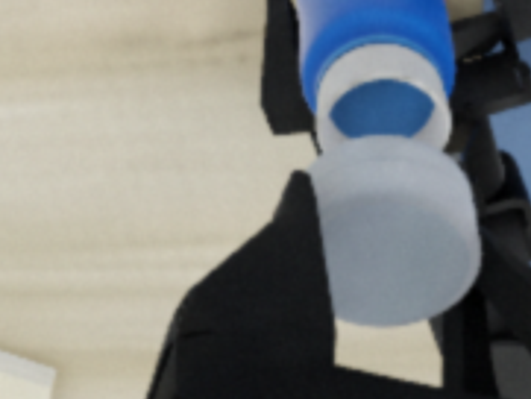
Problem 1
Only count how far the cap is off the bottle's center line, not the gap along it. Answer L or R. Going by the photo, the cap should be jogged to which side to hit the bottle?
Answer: R
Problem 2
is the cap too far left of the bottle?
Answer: yes
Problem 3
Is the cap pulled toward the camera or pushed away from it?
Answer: pushed
